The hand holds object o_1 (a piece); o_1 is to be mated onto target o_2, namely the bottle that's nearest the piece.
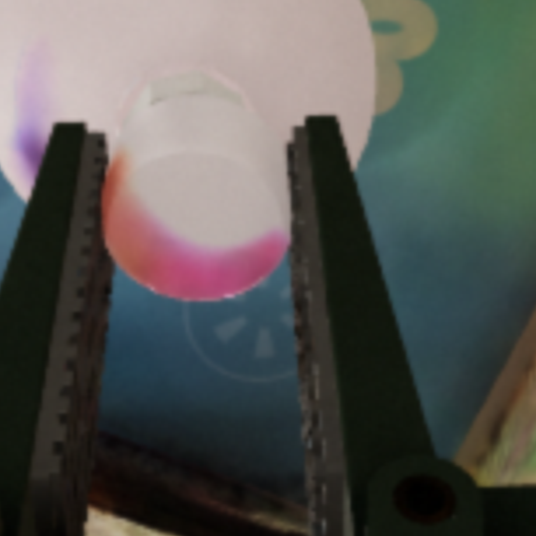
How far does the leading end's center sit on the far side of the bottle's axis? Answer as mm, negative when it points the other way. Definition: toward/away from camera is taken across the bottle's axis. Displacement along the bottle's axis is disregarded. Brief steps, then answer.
Leading end at (199, 175), bottle at (192, 153)
Gap along the axis ≈ 17.4 mm
Pushed straight on, it lands at (191, 141)
Its miss has a component of 12.1 px towards the camera
Scale that way ≈ 5.78 px/mm
Offset = 12.1 / 5.78 = 2.1 mm
So: -2.1

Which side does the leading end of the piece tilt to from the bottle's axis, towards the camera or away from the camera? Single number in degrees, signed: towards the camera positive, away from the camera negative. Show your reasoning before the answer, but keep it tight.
Leading end at (199, 175)
10 mm back along its center line: (197, 206)
If it were straight, that would be at (204, 197)
The difference has a component of 7.9 px away from the camera
At about 6.53 px/mm, that's 7.9 / 6.53 = 1.2 mm
Its tail end leans asin(1.2 / 10) = 7° that way, so its leading end points towards the camera
So: +7

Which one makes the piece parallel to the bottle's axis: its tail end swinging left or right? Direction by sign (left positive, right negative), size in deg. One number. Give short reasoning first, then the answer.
Leading end at (199, 175)
10 mm back along its center line: (197, 206)
If it were straight, that would be at (204, 197)
The difference has a component of 8.2 px left
At about 6.93 px/mm, that's 8.2 / 6.93 = 1.2 mm
Its tail end leans asin(1.2 / 10) = 7° that way, so its leading end points right
So: -7
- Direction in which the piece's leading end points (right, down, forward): [-0.04, -0.34, 0.94]
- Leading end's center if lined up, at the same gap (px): (199, 188)
